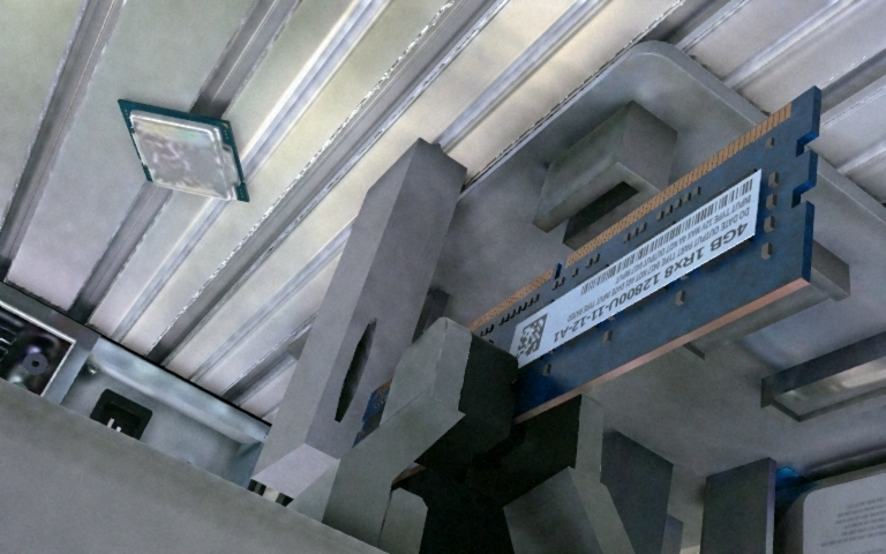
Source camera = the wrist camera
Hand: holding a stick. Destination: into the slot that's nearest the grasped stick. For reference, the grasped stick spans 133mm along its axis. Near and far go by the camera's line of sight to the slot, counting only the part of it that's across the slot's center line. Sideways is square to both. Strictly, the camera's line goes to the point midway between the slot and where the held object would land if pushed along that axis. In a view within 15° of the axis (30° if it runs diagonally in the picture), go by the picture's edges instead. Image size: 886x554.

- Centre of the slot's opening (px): (356, 367)
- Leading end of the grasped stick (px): (354, 449)
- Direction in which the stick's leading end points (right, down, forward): [-0.47, 0.39, 0.79]
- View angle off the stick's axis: 27°
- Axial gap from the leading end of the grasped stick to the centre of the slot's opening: 4.1 mm
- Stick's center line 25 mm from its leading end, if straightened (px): (407, 419)
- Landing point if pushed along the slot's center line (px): (346, 454)
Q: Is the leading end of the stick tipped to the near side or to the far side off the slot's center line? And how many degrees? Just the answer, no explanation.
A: 3° to the far side
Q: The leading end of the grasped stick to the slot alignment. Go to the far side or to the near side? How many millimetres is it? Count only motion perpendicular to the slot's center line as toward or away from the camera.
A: 15.3 mm to the far side
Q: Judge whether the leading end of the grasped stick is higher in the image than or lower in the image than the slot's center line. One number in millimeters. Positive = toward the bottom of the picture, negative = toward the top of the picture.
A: 16.0
